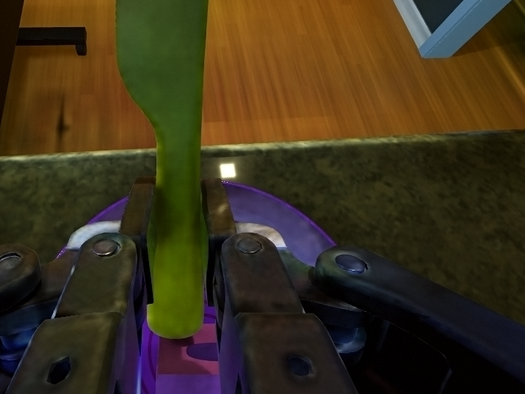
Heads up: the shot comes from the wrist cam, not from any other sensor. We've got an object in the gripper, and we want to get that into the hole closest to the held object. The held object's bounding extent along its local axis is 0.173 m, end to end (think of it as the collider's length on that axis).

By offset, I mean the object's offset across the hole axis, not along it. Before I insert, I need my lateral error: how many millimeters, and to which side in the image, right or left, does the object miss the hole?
17.7 mm, left

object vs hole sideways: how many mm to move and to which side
17.7 mm, right

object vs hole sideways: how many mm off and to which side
17.7 mm, left

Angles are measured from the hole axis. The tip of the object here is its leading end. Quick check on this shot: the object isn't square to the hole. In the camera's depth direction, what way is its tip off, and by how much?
Away from the camera, 20°

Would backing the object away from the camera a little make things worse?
Yes

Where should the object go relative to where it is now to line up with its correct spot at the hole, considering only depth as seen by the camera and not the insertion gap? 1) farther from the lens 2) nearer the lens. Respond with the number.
2
